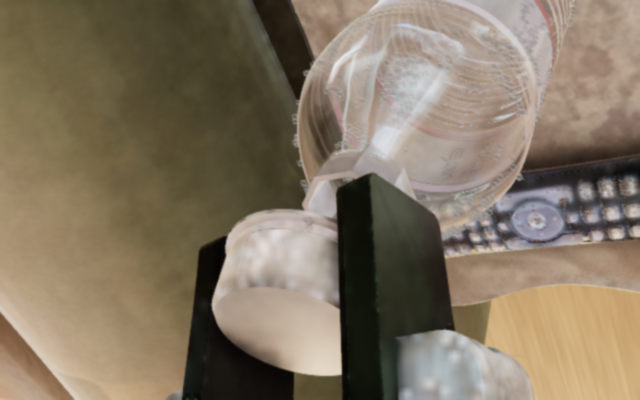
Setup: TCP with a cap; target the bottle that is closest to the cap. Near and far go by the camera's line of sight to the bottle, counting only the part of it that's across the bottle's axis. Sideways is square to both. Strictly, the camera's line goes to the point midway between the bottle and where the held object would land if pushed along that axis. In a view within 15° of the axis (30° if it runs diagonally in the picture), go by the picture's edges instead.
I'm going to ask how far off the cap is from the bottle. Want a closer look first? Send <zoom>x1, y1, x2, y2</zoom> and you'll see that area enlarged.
<zoom>150, 20, 530, 400</zoom>
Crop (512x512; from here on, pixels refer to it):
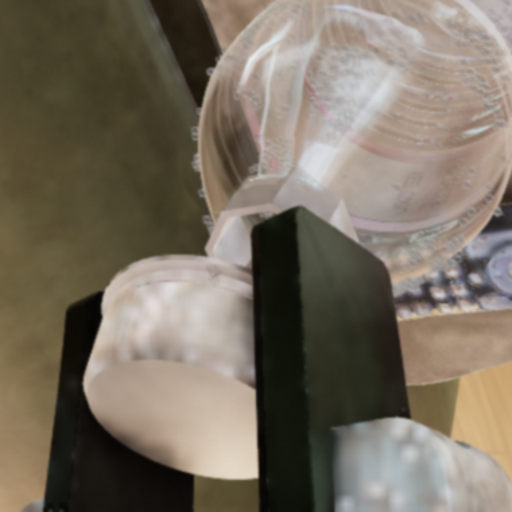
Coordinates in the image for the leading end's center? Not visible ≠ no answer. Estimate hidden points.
x=213, y=330
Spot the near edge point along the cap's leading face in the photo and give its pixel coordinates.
x=255, y=268
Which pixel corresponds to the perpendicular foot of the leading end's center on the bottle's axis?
x=193, y=389
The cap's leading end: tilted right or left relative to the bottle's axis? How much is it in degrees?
Left, 13°
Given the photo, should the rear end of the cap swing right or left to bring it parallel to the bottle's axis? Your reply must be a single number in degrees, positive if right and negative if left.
-13
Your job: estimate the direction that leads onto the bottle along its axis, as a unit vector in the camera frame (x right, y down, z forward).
[0.40, -0.56, 0.73]
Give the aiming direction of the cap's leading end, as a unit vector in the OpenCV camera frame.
[0.24, -0.72, 0.65]
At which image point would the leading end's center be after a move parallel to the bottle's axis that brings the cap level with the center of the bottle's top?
x=293, y=207
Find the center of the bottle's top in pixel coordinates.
x=271, y=264
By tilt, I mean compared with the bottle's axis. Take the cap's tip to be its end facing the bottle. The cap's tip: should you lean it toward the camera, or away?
away
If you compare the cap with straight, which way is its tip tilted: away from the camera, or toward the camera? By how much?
Toward the camera, 6 degrees
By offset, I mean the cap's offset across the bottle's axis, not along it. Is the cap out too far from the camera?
No
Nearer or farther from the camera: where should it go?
farther
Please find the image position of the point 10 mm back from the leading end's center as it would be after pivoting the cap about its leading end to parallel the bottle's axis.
x=180, y=383
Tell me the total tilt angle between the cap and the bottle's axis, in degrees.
14°
